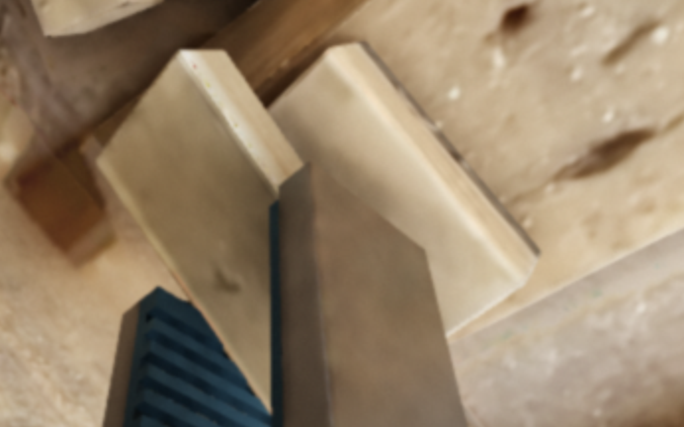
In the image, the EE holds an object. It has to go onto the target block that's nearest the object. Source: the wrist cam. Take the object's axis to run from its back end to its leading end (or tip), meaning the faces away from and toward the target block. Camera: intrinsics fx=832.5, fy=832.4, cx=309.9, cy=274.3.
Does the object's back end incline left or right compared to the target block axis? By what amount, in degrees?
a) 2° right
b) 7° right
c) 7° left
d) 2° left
d
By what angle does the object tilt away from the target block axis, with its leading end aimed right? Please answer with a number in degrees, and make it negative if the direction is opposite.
2
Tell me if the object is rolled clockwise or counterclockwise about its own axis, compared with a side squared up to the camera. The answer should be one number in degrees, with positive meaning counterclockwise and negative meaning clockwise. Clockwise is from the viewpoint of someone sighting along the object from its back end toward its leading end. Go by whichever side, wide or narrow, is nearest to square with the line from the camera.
13
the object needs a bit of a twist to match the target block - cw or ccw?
ccw
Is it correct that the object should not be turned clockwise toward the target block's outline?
Yes
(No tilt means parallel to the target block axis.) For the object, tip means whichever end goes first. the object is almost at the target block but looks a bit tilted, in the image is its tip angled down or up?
its tip is angled down.
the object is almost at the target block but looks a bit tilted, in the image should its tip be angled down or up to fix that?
its tip should be angled up.
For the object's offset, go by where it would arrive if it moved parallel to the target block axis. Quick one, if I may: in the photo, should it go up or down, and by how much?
Up, 4.6 mm
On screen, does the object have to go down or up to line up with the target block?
Up
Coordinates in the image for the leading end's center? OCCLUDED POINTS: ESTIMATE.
(274, 236)
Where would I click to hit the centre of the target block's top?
(367, 213)
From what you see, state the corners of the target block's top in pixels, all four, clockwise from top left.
(328, 40), (530, 283), (403, 371), (221, 151)
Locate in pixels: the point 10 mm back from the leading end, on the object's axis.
(241, 250)
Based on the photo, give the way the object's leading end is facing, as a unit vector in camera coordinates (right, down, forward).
[0.43, -0.24, 0.87]
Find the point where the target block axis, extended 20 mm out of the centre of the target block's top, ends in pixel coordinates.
(315, 253)
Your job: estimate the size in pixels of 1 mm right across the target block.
6.4
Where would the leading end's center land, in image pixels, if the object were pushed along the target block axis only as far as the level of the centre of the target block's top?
(281, 232)
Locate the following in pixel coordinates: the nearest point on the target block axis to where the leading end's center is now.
(361, 218)
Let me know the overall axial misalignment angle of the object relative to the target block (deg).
5°
